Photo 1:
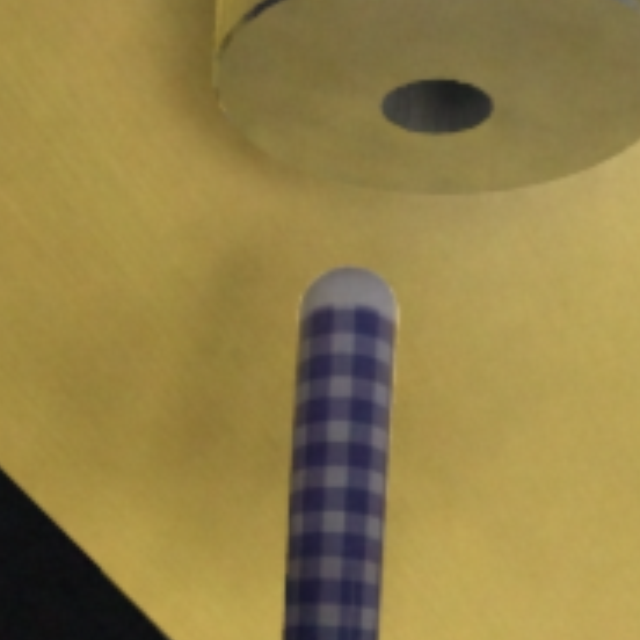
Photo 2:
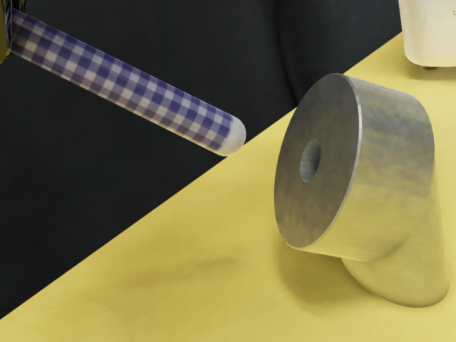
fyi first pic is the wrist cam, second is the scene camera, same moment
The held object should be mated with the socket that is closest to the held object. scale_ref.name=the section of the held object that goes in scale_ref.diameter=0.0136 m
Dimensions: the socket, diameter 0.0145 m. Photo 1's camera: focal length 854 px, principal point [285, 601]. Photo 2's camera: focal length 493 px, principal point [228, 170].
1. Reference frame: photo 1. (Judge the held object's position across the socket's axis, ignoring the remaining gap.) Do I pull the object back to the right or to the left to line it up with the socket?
right

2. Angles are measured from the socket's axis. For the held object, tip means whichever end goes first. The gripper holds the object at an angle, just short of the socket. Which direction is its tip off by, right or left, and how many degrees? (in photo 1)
Left, 2 degrees

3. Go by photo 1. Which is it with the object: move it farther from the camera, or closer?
Move it closer to the camera, 1.8 mm.

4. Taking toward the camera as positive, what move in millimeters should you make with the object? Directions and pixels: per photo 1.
1.8 mm

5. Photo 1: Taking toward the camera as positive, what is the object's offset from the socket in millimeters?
-1.8 mm

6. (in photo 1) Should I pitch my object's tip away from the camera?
No.

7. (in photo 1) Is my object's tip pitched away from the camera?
Yes.
